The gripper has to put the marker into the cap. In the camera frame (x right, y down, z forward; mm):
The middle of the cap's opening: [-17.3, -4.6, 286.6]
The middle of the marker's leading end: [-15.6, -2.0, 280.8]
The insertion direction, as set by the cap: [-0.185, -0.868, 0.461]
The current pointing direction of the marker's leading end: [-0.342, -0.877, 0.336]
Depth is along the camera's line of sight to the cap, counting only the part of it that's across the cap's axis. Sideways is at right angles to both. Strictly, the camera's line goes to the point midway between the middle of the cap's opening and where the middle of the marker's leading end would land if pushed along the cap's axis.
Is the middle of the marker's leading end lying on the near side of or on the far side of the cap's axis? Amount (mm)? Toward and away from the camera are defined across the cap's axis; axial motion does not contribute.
Near side, 3.8 mm

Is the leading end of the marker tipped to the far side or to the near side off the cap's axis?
Near side

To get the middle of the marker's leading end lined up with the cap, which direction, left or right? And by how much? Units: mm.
Left, 0.9 mm

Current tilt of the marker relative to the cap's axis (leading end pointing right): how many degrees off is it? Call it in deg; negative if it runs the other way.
-9.2
